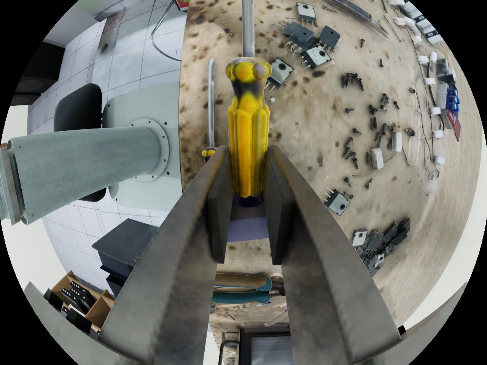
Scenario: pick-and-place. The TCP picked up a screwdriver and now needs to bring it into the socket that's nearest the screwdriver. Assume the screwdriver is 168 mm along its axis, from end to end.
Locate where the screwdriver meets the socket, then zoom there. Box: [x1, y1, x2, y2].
[140, 50, 300, 210]
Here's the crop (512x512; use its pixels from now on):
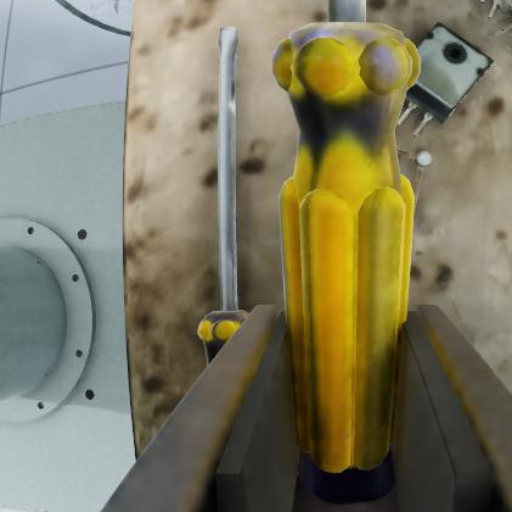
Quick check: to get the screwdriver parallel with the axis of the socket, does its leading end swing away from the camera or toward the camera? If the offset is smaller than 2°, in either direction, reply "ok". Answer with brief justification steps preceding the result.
If it were straight, the screwdriver would be seen about 52° from end-on
It's seen about 47° from end-on
Its rear end leans 52 - 47 = 5° toward the camera, so its leading end points away from the camera
Answer: Toward
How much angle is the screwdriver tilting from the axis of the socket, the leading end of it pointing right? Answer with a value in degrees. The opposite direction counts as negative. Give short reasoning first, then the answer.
Leading end at (345, 446)
50 mm back along its center line: (346, 173)
If it were straight, that would be at (341, 167)
The difference has a component of 5.1 px right
At about 7.25 px/mm, that's 5.1 / 7.25 = 0.7 mm
Its rear end leans asin(0.7 / 50) = 1° that way, so its leading end points left
Answer: -1
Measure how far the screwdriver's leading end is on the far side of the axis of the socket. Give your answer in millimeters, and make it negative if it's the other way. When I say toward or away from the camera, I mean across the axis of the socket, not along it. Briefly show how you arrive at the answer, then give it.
Leading end at (345, 446), socket at (349, 467)
Gap along the axis ≈ 3.7 mm
Pushed straight in, it lands at (345, 461)
Its miss has a component of 5.7 px away from the camera
Scale that way ≈ 3.45 px/mm
Offset = 5.7 / 3.45 = 1.7 mm
Answer: 1.7
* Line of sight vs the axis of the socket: 49°
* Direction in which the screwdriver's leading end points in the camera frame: [0.01, 0.76, 0.65]
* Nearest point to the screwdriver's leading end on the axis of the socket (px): (349, 452)
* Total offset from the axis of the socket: 1.8 mm
